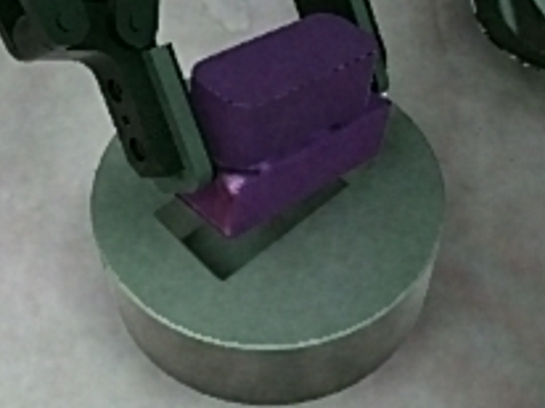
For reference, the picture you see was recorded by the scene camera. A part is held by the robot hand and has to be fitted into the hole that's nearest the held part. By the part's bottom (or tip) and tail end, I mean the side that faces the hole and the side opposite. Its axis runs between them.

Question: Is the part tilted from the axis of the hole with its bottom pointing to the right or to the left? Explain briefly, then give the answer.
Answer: Bottom at (274, 165)
30 mm back along its center line: (286, 80)
If it were straight, that would be at (272, 94)
The difference has a component of 14.2 px to the right
At about 3.72 px/mm, that's 14.2 / 3.72 = 3.8 mm
Its tail end leans asin(3.8 / 30) = 7° that way, so its bottom points to the left
Answer: Left
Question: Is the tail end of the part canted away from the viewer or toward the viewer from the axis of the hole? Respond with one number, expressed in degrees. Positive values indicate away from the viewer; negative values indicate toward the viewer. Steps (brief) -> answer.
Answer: Bottom at (274, 165)
30 mm back along its center line: (286, 80)
If it were straight, that would be at (272, 94)
The difference has a component of 16.7 px away from the viewer
At about 2.69 px/mm, that's 16.7 / 2.69 = 6.2 mm
Its tail end leans asin(6.2 / 30) = 12° that way, so its bottom points toward the viewer
Answer: 12
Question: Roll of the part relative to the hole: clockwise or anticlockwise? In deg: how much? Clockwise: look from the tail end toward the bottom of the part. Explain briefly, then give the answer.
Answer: Across its bottom, its midline runs from (237, 138) to (312, 193)
Matched to the hole, that would run from (238, 138) to (311, 194)
So it's rolled about 1° anticlockwise
Answer: Anticlockwise, 1°
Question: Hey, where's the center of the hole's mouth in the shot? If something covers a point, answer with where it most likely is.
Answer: (267, 186)
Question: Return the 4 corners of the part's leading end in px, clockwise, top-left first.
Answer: (156, 179), (309, 102), (382, 152), (230, 241)
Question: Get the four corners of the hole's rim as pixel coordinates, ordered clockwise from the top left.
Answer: (151, 213), (306, 104), (379, 161), (221, 283)
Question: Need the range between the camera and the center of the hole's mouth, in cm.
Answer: 26.3 cm
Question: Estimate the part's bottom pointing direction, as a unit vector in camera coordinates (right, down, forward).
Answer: [-0.07, 0.72, 0.69]
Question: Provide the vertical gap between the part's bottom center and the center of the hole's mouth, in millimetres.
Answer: 11.6 mm
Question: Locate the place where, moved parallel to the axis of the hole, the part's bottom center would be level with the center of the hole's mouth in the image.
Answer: (274, 188)
